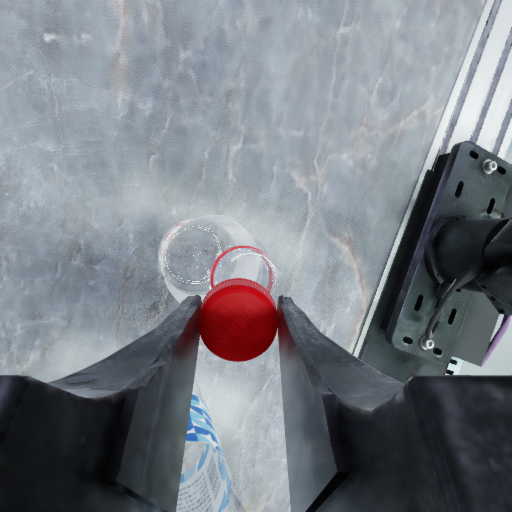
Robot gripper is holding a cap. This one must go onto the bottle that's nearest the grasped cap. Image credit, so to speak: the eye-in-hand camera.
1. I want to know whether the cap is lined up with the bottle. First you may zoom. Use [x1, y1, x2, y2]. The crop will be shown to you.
[150, 160, 360, 370]
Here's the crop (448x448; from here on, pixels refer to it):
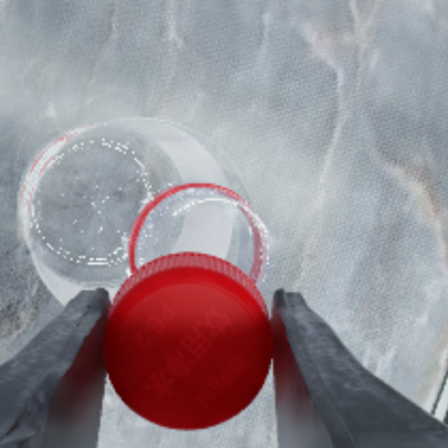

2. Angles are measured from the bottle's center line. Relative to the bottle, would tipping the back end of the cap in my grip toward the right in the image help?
Yes

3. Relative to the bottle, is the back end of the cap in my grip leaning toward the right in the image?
No

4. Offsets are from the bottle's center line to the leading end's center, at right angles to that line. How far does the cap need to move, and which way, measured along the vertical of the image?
10.9 mm toward the top

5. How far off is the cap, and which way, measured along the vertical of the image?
10.9 mm toward the bottom
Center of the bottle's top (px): (214, 260)
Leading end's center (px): (188, 332)
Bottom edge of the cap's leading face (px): (188, 410)
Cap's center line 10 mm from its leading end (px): (188, 350)
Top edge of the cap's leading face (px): (188, 251)
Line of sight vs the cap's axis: 17°
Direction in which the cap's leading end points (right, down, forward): [-0.04, -0.15, 0.99]
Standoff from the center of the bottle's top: 11.2 mm
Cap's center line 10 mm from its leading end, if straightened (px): (203, 345)
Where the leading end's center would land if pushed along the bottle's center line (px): (174, 319)
